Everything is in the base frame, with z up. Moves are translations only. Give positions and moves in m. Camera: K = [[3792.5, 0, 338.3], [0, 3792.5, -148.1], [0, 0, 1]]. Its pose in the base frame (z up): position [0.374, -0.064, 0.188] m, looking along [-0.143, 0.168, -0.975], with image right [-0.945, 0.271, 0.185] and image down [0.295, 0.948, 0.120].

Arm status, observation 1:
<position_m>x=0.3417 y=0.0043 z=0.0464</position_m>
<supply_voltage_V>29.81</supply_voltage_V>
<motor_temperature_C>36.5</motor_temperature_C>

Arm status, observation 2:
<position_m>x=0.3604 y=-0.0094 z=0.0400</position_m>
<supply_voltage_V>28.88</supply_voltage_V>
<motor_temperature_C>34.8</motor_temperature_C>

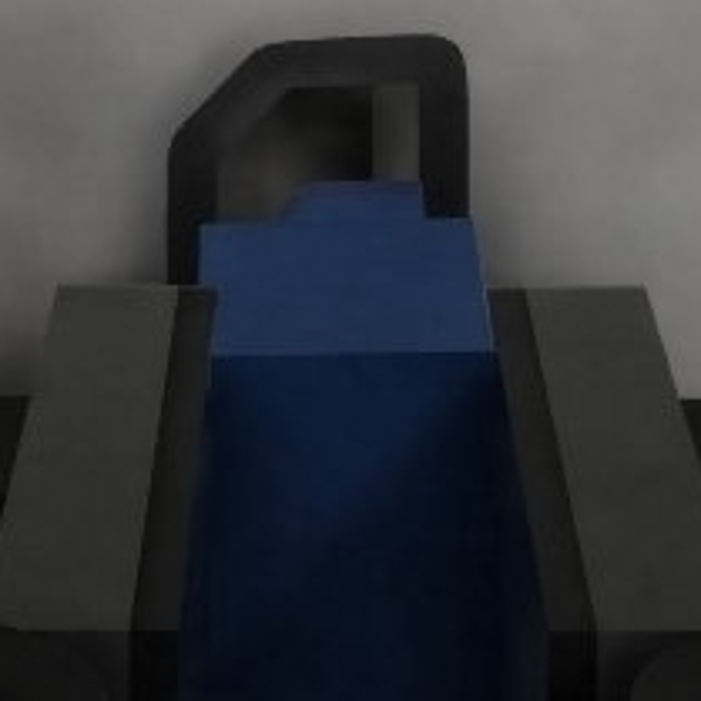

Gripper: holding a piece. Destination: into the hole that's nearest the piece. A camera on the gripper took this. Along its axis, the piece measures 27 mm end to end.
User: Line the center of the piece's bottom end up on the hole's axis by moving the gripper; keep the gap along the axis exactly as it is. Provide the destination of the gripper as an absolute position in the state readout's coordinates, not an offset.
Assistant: x=0.3600 y=-0.0131 z=0.0400

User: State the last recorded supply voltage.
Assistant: 28.88 V

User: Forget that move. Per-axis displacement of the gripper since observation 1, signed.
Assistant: x=0.0187 y=-0.0137 z=-0.0064

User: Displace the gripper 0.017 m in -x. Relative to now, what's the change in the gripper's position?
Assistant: x=-0.0170 y=0.0000 z=0.0000
